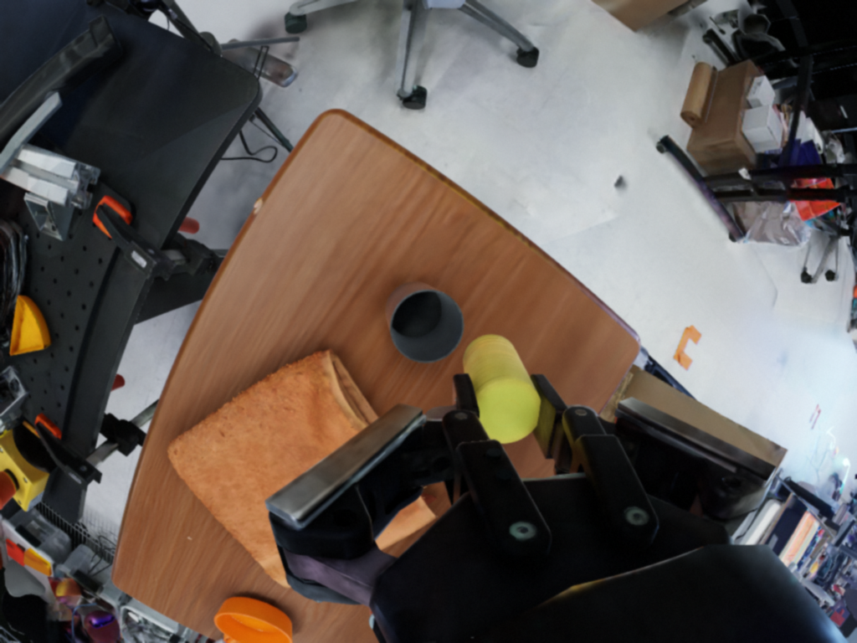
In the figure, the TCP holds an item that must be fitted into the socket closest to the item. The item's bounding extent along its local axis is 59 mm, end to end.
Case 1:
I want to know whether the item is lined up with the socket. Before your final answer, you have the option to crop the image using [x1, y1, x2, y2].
[360, 210, 660, 510]
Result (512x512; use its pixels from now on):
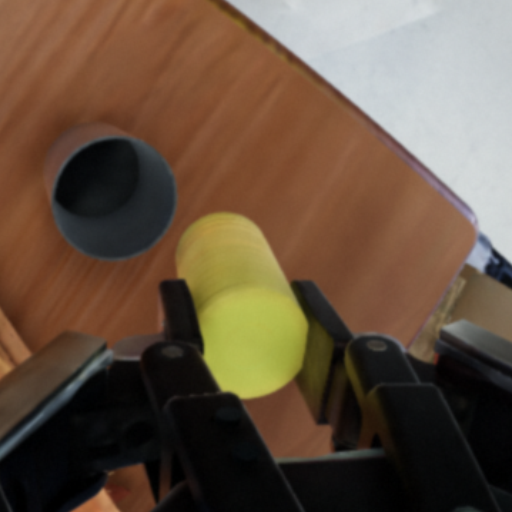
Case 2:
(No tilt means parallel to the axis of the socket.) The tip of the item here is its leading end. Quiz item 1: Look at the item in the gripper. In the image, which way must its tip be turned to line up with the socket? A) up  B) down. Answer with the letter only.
B
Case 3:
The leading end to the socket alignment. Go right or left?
left
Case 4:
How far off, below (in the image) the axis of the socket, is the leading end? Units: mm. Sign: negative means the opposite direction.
14
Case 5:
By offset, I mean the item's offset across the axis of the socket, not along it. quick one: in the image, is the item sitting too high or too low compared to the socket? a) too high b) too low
b
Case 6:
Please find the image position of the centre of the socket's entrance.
(115, 199)
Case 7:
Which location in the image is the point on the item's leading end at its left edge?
(175, 255)
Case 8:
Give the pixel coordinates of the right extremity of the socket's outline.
(174, 197)
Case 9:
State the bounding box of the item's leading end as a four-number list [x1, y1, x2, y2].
[175, 211, 267, 298]
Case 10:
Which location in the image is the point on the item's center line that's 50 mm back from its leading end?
(244, 328)
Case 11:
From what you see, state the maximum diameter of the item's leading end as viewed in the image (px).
93 px
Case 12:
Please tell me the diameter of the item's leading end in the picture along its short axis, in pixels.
85 px
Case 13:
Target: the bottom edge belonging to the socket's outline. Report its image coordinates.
(115, 258)
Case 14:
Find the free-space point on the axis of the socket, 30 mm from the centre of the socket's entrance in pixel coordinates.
(131, 219)
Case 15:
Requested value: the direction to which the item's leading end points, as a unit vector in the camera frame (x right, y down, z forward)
[0.04, -0.26, 0.96]
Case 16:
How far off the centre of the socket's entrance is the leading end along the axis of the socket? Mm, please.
Can't tell exactly from nearly end-on: probably 22 to 45 mm. A look from the side would help.
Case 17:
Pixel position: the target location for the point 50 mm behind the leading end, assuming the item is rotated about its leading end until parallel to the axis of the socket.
(283, 312)
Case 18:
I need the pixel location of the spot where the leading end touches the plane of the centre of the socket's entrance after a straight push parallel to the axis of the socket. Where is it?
(199, 235)
